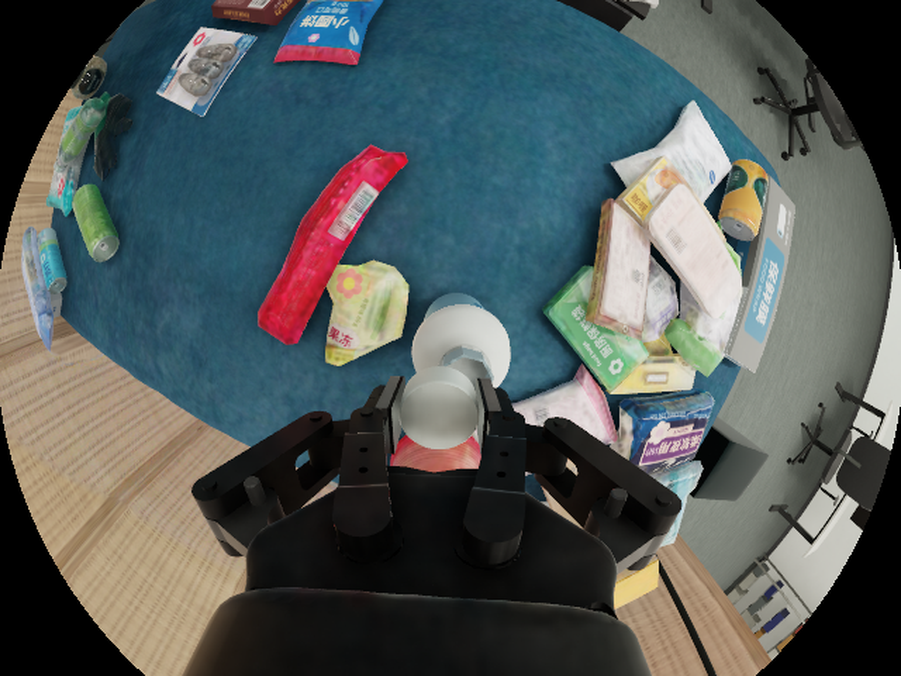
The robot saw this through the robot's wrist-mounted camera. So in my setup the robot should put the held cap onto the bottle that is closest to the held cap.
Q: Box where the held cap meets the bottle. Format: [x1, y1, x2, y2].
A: [340, 320, 500, 480]
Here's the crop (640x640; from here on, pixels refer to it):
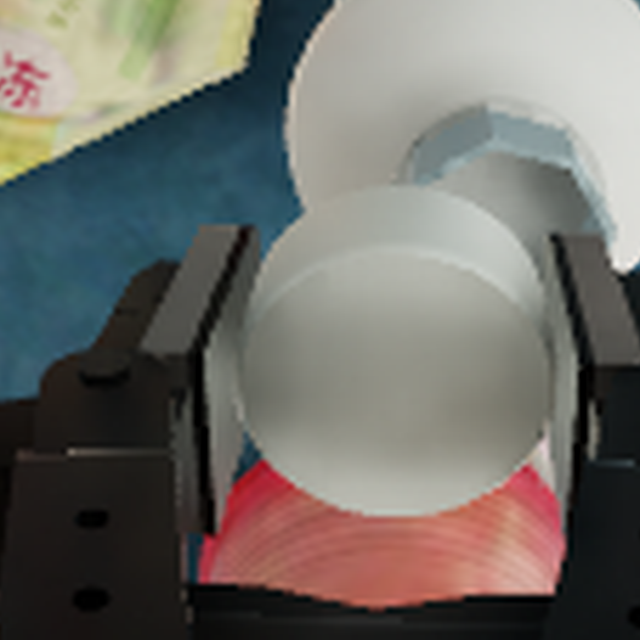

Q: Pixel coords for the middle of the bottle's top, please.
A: (505, 244)

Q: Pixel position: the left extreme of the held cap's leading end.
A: (251, 330)

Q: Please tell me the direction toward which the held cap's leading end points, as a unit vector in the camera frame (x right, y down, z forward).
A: [-0.02, -0.28, 0.96]

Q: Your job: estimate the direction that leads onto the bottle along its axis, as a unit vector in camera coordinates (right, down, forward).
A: [-0.02, -0.26, 0.97]

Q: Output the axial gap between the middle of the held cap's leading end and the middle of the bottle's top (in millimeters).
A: 19 mm

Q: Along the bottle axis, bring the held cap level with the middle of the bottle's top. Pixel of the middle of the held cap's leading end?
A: (399, 260)

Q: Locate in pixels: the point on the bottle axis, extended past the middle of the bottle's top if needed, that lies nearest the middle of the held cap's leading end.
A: (516, 304)
